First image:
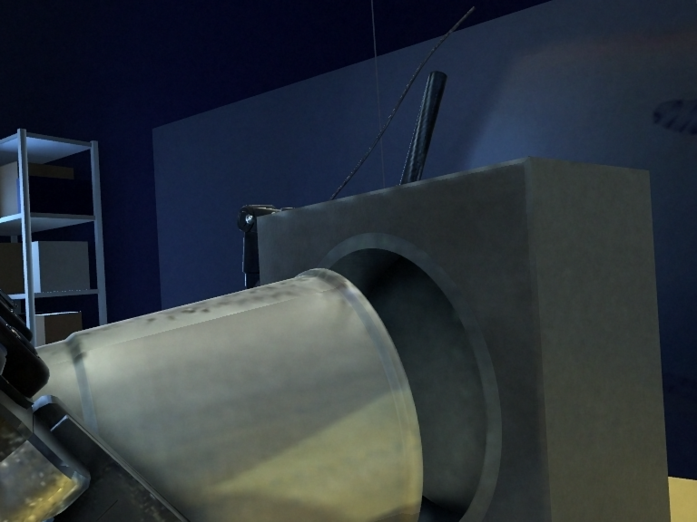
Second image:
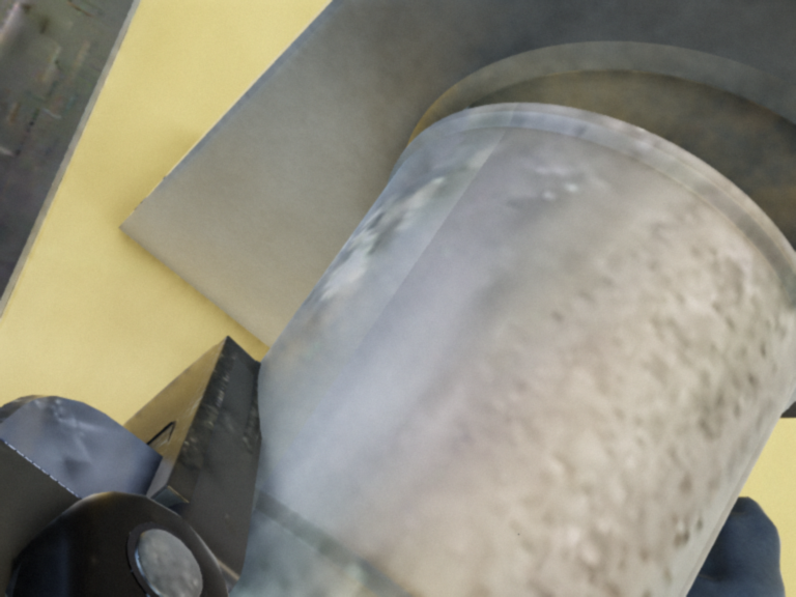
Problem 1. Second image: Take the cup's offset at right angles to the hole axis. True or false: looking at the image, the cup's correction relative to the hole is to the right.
True

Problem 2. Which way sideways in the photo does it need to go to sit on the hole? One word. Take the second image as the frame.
right

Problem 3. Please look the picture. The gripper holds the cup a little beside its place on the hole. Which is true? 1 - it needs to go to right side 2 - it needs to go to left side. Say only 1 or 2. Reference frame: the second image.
1

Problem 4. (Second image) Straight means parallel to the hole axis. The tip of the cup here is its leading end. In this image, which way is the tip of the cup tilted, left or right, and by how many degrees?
Right, 8 degrees

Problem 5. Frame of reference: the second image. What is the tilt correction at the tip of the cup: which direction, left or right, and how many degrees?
Left, 8°
